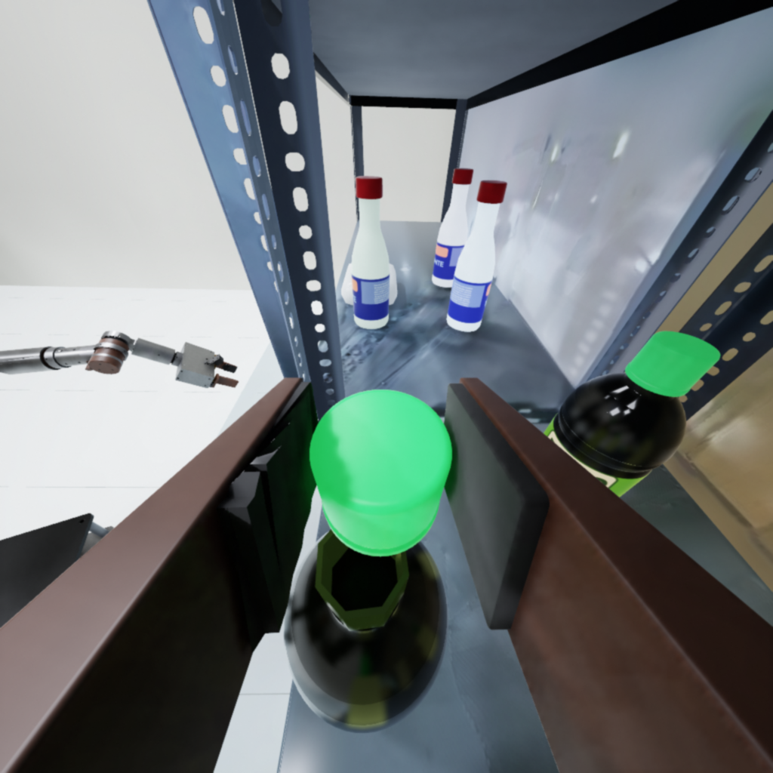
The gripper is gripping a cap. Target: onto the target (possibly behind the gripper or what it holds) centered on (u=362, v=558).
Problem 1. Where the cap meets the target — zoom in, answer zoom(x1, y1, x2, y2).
zoom(260, 410, 560, 710)
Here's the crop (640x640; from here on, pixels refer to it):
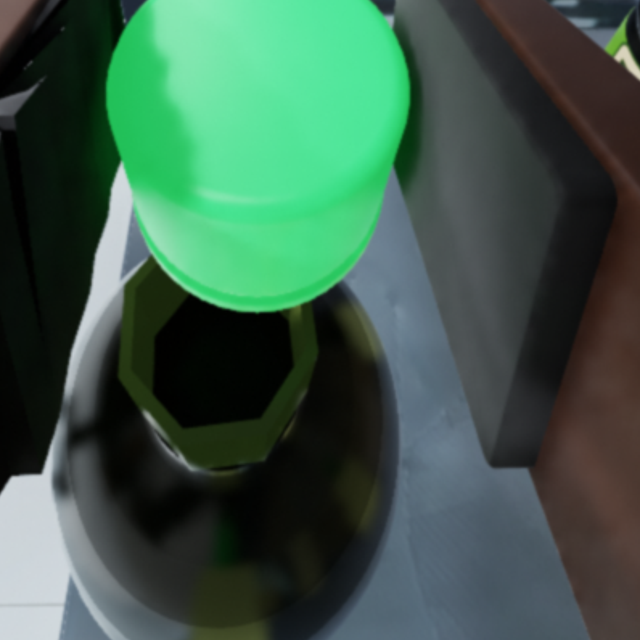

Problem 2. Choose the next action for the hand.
Swing the cap's back end 3.3 degrees farther from the camera, pivoting on its lower end. Shift the cap 5.5 mm left and 12.1 mm closer to the camera. Then guide it straight on.

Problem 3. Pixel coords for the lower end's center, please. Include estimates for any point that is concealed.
(258, 173)

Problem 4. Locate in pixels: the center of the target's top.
(218, 315)

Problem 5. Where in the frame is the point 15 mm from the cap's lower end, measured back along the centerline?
(258, 113)

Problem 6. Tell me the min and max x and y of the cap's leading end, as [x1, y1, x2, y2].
[135, 68, 379, 313]

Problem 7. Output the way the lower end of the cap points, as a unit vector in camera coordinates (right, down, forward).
[-0.02, 0.70, 0.72]

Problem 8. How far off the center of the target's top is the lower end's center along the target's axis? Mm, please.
11.4 mm

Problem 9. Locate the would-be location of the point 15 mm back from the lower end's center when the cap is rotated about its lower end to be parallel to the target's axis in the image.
(259, 105)

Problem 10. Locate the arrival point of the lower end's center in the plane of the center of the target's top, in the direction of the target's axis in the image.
(257, 212)
